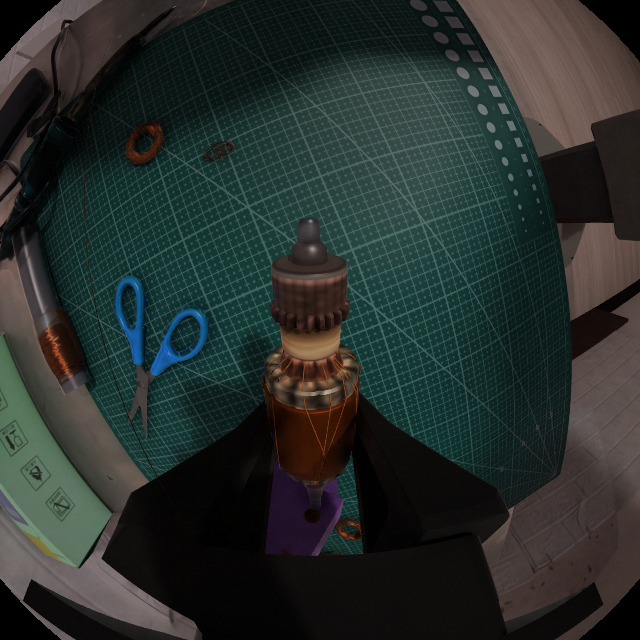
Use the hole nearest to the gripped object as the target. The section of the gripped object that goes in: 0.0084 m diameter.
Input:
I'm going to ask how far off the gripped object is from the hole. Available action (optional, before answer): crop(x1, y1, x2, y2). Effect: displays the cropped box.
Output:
crop(260, 450, 360, 550)
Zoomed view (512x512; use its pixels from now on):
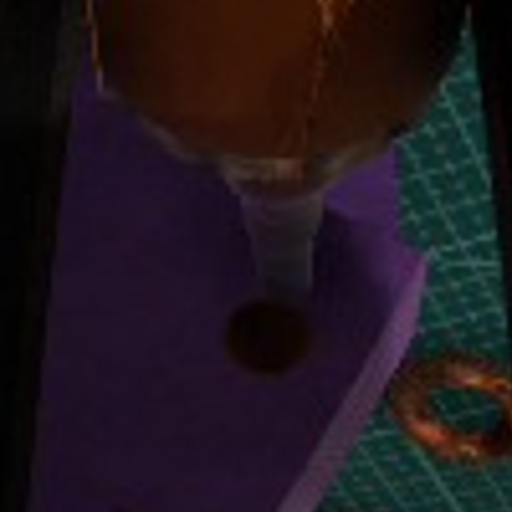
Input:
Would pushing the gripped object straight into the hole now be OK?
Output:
Not yet. Tilt the gripped object's tail end 3 degrees towards the camera, pivoting on its leading end. Shift the gripped object 2.3 mm left and 6.0 mm towards the camera. Then slide it straight in.
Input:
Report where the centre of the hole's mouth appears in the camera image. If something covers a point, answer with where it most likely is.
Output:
[267, 336]
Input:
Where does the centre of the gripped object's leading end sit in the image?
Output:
[284, 279]
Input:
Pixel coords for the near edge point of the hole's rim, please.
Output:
[269, 372]
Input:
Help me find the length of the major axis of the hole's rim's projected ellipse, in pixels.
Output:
82 px
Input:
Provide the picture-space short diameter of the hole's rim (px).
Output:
71 px
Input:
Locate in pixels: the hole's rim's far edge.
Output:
[265, 300]
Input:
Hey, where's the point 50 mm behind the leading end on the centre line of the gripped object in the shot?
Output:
[277, 59]
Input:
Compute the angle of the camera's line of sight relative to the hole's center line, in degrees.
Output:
19 degrees
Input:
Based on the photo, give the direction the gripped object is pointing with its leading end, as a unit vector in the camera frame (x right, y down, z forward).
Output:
[0.00, 0.88, 0.48]
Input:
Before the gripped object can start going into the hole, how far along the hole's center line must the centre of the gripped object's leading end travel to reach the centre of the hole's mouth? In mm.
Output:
3.5 mm
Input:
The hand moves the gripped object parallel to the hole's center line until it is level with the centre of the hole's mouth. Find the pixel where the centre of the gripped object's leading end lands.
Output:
[284, 289]
